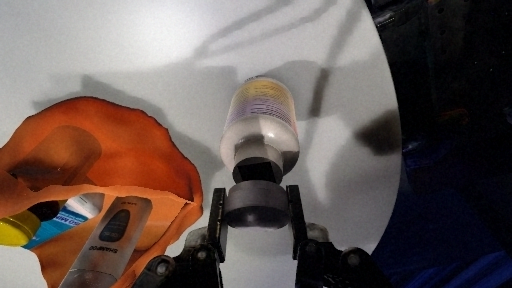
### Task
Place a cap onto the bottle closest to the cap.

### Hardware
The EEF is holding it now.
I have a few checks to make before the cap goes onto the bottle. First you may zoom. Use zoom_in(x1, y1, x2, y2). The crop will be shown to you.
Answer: zoom_in(200, 130, 320, 250)
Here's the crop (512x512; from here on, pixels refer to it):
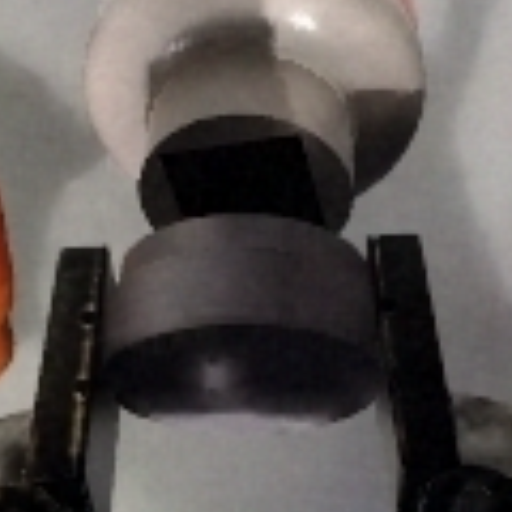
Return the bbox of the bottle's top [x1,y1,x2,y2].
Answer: [138, 114, 352, 270]
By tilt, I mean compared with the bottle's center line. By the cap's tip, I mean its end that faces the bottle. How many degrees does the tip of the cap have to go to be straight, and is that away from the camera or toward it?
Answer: 14°, away from the camera
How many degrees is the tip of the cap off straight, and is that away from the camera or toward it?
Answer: 14°, toward the camera
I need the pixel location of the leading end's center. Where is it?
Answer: (244, 277)
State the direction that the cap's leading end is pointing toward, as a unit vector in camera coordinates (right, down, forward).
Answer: [0.01, -0.78, 0.62]
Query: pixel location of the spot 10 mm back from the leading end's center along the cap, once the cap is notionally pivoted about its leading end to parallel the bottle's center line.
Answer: (240, 331)
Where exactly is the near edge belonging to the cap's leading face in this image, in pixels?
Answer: (250, 214)
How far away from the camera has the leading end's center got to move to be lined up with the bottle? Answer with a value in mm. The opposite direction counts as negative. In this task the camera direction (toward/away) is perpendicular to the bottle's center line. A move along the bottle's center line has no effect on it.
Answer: -8.7
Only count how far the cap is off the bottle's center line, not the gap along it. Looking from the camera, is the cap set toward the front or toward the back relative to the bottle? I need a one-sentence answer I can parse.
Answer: It is set toward the back.
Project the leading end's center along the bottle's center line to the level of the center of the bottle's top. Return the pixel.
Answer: (246, 238)
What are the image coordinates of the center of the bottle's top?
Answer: (245, 196)
